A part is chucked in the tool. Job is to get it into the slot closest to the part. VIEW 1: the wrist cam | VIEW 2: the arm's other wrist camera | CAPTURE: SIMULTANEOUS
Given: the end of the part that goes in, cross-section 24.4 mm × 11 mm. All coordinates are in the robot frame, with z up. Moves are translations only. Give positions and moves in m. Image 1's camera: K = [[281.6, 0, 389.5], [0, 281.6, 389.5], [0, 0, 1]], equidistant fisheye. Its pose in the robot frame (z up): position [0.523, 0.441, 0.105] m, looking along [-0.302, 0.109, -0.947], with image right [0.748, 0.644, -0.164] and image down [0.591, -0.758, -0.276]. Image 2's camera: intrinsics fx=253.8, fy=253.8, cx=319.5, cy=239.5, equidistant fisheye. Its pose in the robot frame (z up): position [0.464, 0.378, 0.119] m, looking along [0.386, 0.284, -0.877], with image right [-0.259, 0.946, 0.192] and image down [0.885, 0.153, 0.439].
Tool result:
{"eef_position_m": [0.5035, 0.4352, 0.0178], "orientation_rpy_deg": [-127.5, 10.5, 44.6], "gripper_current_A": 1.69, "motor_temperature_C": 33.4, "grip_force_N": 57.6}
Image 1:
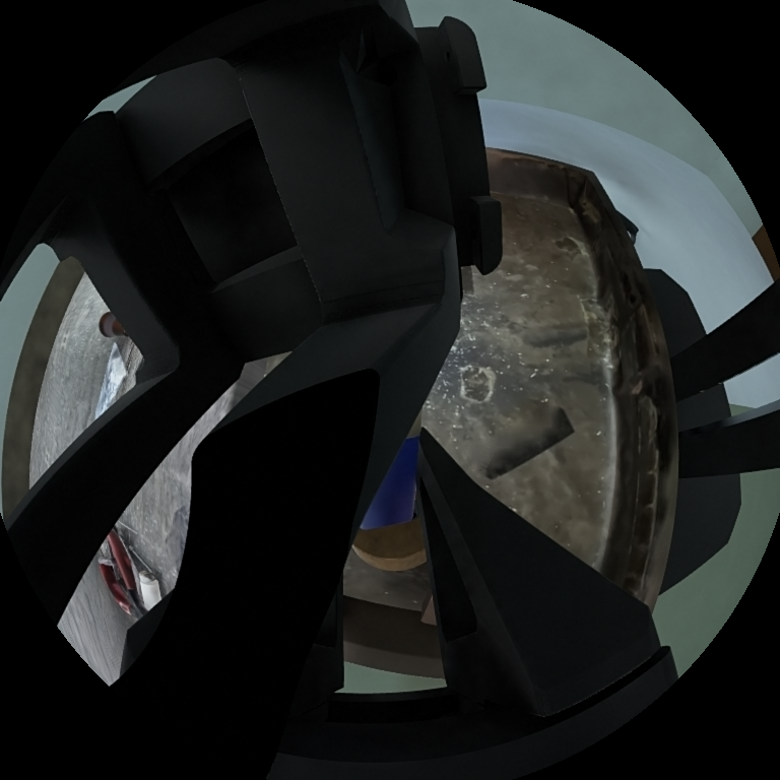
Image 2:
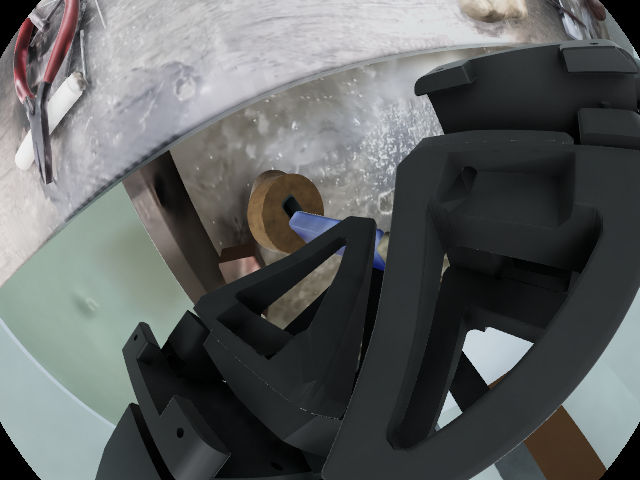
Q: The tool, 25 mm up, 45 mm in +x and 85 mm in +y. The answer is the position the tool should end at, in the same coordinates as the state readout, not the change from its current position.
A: [0.5485, 0.5202, 0.0428]
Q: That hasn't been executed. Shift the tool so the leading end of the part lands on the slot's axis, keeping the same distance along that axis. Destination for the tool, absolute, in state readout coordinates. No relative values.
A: [0.4960, 0.4443, 0.0085]
